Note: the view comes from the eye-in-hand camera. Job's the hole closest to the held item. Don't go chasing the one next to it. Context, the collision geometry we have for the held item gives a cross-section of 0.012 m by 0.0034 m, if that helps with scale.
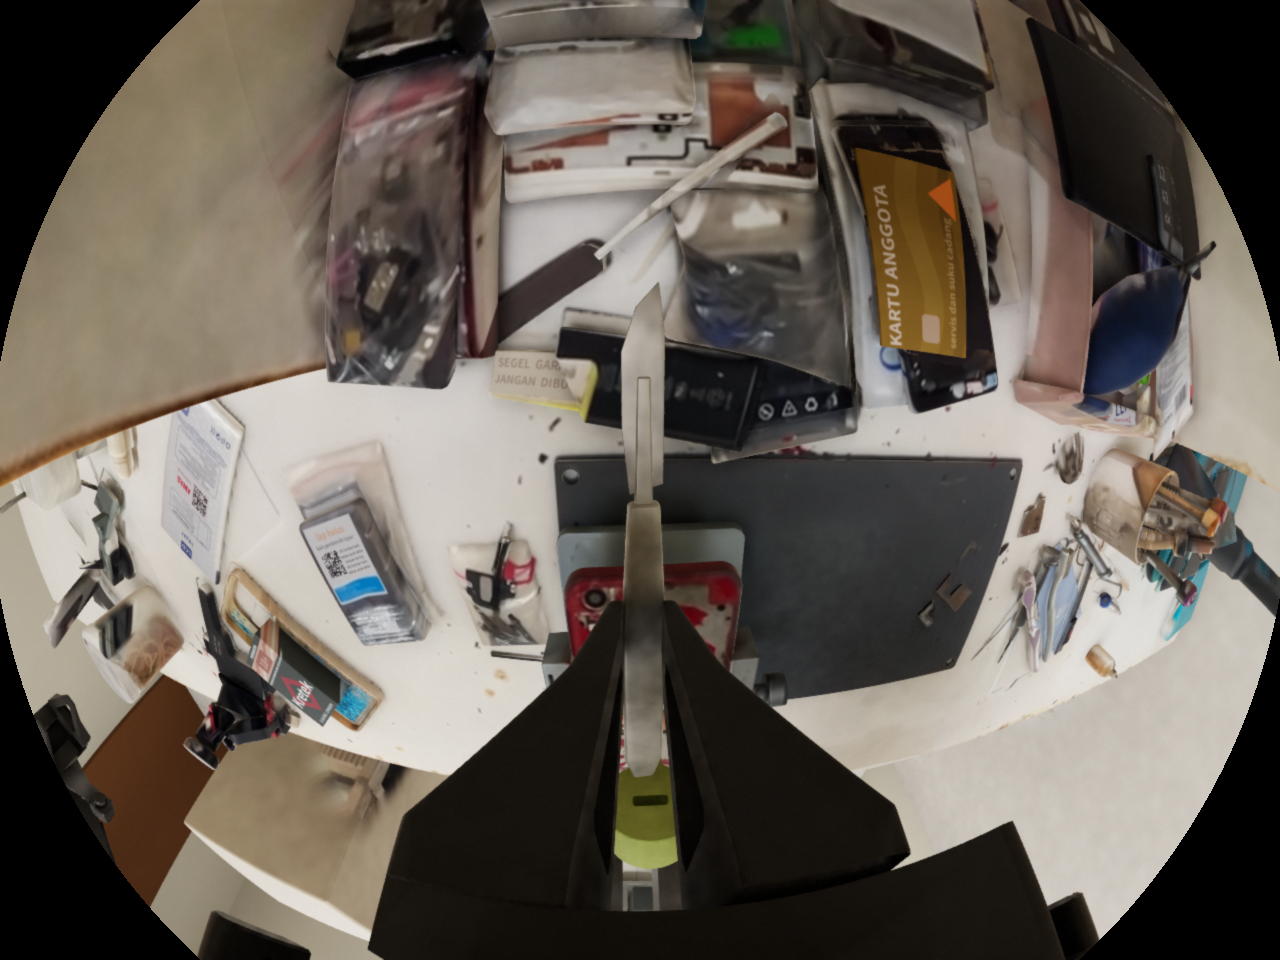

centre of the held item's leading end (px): (643, 773)
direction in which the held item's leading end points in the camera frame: [0.00, 0.94, 0.33]
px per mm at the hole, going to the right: 2.7
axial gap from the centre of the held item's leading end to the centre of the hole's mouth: 19.9 mm
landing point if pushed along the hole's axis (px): (643, 800)
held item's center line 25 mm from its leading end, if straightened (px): (642, 731)
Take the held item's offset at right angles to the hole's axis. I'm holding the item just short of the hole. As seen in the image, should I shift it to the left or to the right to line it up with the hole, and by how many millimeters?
To the right, 2.6 mm
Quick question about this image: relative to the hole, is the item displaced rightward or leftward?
It's displaced leftward.
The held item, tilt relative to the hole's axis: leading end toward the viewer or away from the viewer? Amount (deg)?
toward, 1°
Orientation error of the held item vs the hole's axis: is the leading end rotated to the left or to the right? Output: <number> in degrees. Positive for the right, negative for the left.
0
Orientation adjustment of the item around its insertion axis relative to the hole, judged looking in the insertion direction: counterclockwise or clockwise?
clockwise
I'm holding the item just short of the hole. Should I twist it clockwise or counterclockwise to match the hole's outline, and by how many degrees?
Clockwise, 7 degrees.
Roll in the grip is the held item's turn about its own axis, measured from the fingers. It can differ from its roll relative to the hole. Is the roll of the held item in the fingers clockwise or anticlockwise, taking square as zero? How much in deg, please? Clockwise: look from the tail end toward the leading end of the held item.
anticlockwise, 8°
